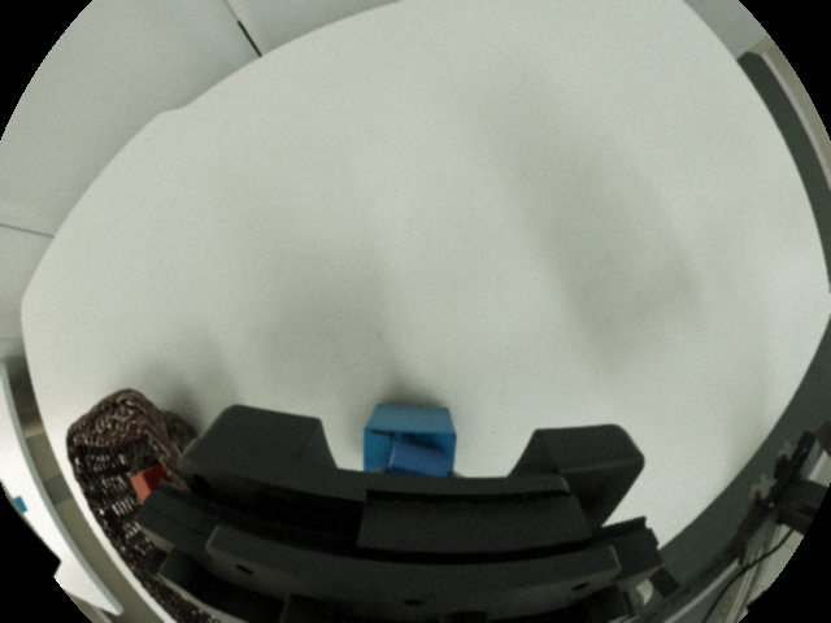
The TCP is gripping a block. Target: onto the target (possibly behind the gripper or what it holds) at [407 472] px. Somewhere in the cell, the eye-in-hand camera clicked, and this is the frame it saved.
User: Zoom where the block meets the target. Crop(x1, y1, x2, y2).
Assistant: crop(350, 400, 520, 570)
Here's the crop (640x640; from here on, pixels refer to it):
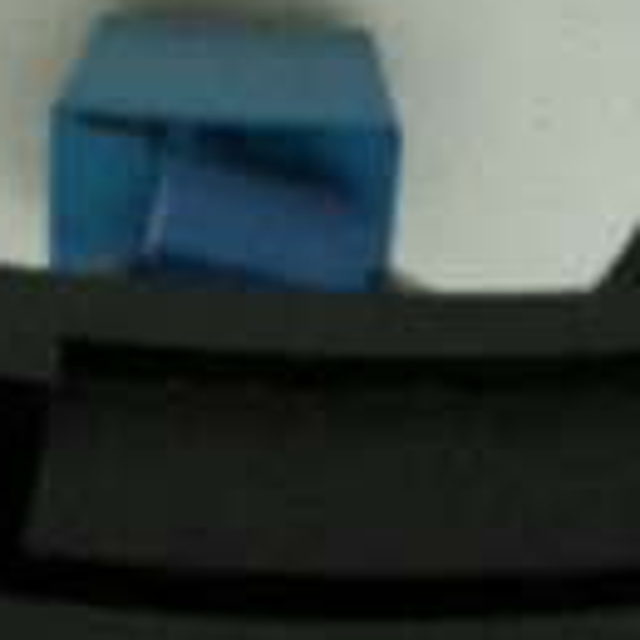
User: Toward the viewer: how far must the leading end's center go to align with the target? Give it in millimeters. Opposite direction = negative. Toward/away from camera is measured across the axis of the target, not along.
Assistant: -2
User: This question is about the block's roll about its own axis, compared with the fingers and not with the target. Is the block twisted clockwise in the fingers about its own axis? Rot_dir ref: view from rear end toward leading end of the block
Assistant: yes
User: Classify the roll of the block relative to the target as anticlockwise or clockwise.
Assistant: clockwise
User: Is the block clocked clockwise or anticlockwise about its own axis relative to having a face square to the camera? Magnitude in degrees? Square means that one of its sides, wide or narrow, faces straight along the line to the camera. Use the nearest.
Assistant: clockwise, 13°
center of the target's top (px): x=217, y=272
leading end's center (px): x=246, y=262
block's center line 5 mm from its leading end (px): x=246, y=278
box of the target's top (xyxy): [46, 106, 405, 411]
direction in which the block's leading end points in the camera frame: [0.02, 0.00, 1.00]
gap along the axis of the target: 0 mm
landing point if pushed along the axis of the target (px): x=246, y=260
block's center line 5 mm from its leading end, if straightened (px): x=246, y=278
